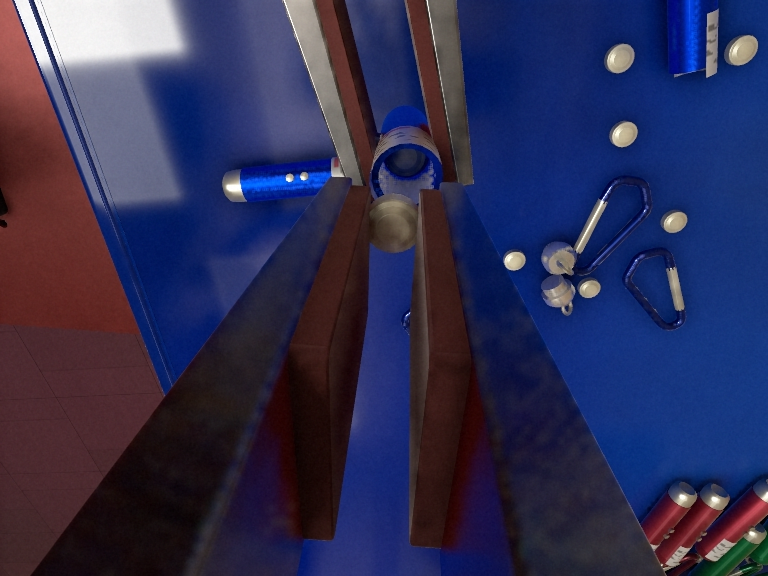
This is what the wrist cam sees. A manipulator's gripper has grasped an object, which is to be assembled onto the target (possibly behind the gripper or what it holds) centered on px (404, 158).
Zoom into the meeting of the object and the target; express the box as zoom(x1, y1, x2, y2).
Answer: zoom(320, 110, 480, 270)
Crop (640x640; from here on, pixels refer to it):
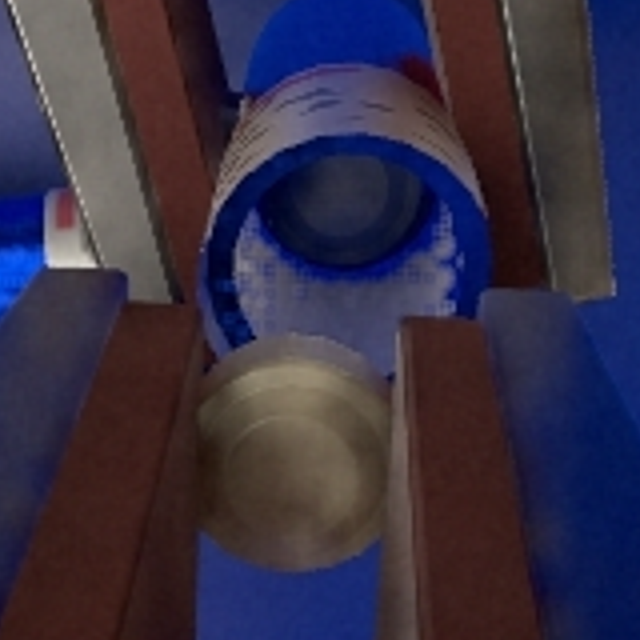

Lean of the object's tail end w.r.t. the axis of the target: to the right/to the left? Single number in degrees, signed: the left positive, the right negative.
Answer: 1

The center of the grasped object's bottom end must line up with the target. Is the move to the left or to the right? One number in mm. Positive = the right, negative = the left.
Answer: 2

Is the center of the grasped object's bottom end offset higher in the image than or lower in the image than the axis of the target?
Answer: Lower

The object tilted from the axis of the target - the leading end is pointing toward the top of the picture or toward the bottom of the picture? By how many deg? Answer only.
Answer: Up, 3 deg
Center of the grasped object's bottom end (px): (294, 439)
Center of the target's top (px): (339, 194)
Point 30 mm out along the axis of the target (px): (338, 380)
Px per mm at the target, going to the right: 18.5
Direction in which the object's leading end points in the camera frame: [0.05, -0.53, 0.84]
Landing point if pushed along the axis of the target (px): (308, 230)
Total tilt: 3 deg
